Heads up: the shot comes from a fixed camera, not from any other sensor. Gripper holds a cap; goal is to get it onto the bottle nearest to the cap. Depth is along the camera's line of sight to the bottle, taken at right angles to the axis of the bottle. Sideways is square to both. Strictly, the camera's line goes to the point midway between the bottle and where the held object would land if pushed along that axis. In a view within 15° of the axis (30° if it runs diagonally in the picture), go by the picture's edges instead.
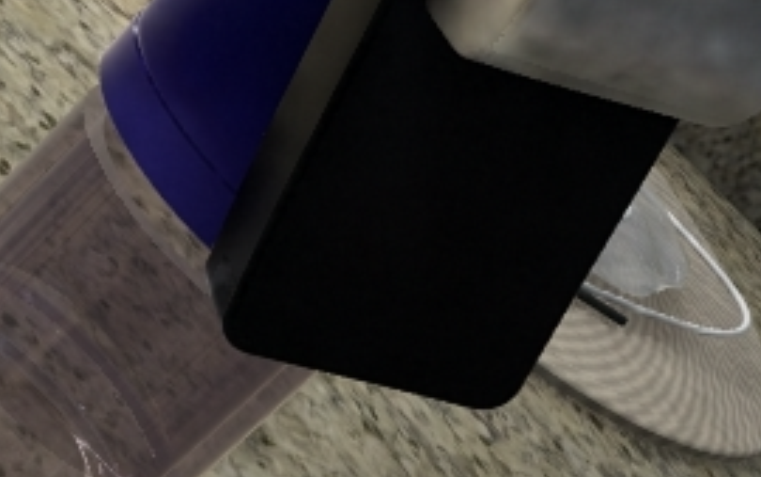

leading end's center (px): (257, 196)
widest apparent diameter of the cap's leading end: 421 px
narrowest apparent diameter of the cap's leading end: 136 px
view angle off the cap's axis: 71°
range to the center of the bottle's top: 16.2 cm
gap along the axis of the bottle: 1.5 mm
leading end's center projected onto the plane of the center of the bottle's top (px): (243, 210)
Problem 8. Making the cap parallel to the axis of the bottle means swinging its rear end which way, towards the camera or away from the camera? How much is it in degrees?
0°
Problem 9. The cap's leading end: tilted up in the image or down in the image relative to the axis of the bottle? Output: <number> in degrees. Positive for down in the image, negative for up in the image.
+1
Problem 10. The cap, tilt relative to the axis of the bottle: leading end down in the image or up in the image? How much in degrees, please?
1° down
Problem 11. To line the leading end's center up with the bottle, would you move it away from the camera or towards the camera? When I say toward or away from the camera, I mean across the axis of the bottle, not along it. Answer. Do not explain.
towards
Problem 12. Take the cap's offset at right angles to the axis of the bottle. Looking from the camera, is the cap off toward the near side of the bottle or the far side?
Far side
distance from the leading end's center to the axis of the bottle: 4.7 mm
